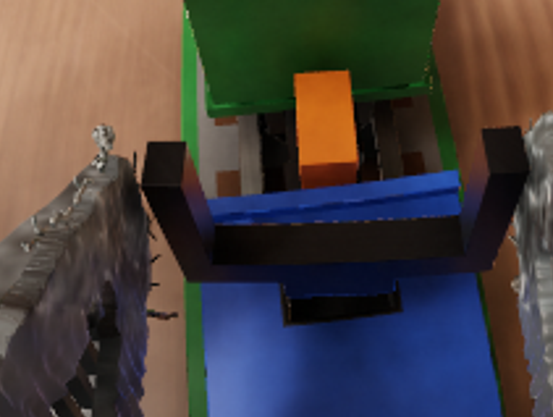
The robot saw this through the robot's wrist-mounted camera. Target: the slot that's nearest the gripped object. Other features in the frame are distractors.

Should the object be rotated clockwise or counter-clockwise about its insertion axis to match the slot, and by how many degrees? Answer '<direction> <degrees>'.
counter-clockwise 5
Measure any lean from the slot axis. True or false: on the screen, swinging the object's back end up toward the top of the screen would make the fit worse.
True
